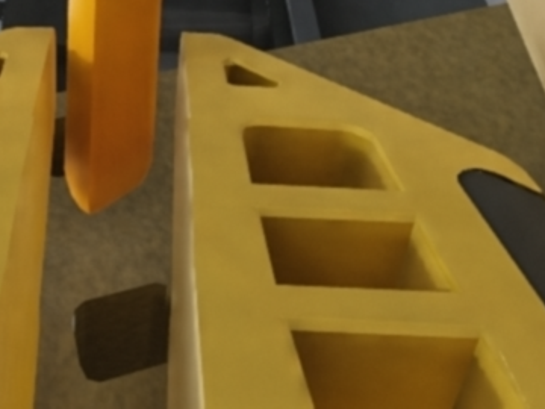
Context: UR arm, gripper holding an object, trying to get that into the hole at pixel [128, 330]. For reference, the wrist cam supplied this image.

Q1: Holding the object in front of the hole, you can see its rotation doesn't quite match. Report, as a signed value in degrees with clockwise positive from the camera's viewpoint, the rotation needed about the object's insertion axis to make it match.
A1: +21 degrees

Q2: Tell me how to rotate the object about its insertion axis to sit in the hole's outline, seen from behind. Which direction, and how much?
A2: Clockwise, 21 degrees

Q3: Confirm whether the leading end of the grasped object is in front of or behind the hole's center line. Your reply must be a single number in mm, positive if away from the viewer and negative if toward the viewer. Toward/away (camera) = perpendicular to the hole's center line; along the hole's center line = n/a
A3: 9.4

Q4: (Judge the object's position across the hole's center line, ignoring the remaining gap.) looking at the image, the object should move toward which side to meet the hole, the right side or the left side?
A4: the right side

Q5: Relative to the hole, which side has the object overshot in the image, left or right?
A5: Left

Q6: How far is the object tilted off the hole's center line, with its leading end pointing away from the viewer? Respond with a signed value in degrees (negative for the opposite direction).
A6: 0

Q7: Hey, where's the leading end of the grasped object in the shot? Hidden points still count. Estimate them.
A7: (108, 181)

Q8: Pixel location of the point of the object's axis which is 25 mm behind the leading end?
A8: (113, 44)

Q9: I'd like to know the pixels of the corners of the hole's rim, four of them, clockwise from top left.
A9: (68, 305), (169, 278), (192, 356), (83, 387)

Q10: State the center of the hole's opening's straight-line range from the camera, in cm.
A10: 12.0 cm

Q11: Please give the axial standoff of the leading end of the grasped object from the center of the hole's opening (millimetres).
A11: 16.5 mm

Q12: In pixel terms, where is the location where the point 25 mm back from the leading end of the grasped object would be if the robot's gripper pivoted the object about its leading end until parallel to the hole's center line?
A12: (113, 45)

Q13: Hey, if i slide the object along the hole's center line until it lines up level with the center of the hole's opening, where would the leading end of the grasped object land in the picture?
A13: (105, 251)
